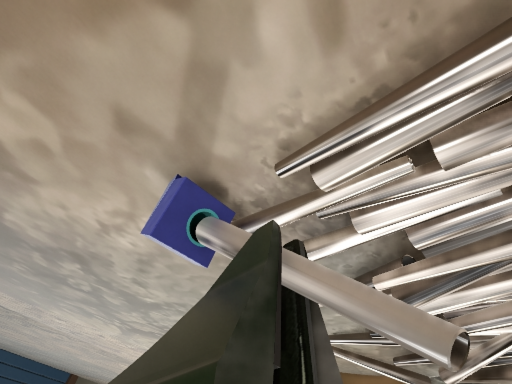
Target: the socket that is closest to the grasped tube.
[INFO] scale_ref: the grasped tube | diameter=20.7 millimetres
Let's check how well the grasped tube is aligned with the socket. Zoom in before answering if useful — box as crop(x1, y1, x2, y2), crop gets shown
crop(160, 170, 270, 280)
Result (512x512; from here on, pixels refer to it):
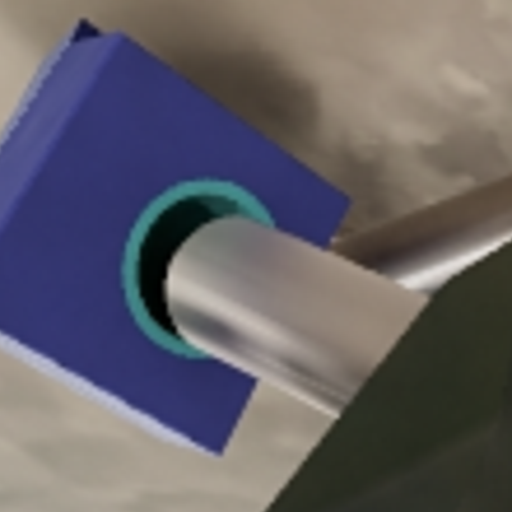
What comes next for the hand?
Tilt the grasped tube's back end 8.1 degrees up in the image and 4.5 degrees farther from the camera, pivoting on its leading end. Shift the grasped tube 0.21 cm up in the image and 0.31 cm closer to the camera. Then slide it straight in.
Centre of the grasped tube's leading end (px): (231, 284)
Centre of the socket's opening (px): (206, 268)
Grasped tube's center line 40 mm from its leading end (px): (353, 343)
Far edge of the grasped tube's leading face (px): (293, 290)
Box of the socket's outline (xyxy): [136, 193, 271, 342]
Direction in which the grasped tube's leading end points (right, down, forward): [-0.51, -0.07, 0.85]
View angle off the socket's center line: 26.9 degrees
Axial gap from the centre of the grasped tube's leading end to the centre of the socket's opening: 0.27 cm
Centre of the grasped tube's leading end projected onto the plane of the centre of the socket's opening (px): (223, 283)
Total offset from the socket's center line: 0.37 cm
